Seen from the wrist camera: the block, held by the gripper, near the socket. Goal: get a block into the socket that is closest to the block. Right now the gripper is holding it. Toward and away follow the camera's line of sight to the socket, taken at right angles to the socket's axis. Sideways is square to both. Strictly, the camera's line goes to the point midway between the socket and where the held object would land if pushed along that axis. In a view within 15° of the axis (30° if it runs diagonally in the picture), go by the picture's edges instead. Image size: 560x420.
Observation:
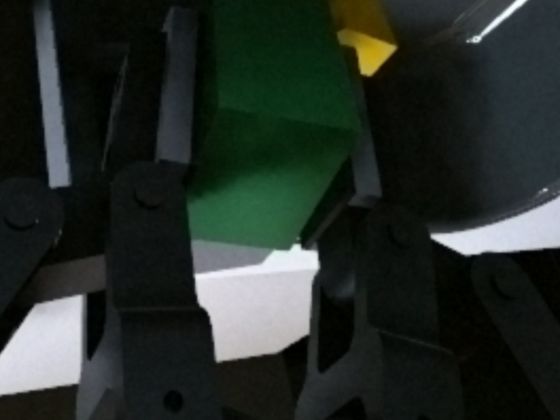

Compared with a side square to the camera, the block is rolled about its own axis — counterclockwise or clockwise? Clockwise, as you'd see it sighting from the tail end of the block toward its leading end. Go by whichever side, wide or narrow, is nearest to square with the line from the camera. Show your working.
Across its leading end, its midline runs from (163, 156) to (278, 174)
Square to the camera, that would run from (168, 138) to (277, 192)
So it's rolled about 23° counterclockwise
So: counterclockwise
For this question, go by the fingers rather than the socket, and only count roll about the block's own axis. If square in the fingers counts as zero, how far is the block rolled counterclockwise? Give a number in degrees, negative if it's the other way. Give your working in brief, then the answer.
Across its leading end, its midline runs from (163, 156) to (278, 174)
Square in the fingers, that would run from (163, 155) to (279, 175)
So it's rolled about 1° counterclockwise
So: 1
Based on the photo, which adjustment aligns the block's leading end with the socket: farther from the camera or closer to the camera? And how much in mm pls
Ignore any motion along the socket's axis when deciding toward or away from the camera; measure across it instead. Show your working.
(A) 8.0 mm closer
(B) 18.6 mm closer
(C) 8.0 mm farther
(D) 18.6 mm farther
Leading end at (222, 165), socket at (158, 116)
Gap along the axis ≈ 8.1 mm
Pushed straight in, it lands at (211, 181)
Its miss has a component of 30.8 px closer to the camera
Scale that way ≈ 3.85 px/mm
Offset = 30.8 / 3.85 = 8.0 mm
So: C
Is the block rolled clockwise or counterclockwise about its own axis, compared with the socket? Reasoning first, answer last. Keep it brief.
Across its leading end, its midline runs from (163, 156) to (278, 174)
Matched to the socket, that would run from (164, 168) to (275, 162)
So it's rolled about 14° clockwise
So: clockwise
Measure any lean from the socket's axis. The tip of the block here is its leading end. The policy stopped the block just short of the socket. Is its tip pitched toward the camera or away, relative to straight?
Its tip is pitched toward the camera.
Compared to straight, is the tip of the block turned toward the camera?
Yes
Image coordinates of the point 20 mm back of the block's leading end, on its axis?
(252, 102)
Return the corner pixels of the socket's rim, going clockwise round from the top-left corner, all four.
(85, 43), (198, 41), (236, 193), (109, 207)
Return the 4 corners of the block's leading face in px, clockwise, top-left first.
(164, 90), (270, 109), (289, 252), (161, 236)
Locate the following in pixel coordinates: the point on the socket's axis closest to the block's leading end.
(166, 98)
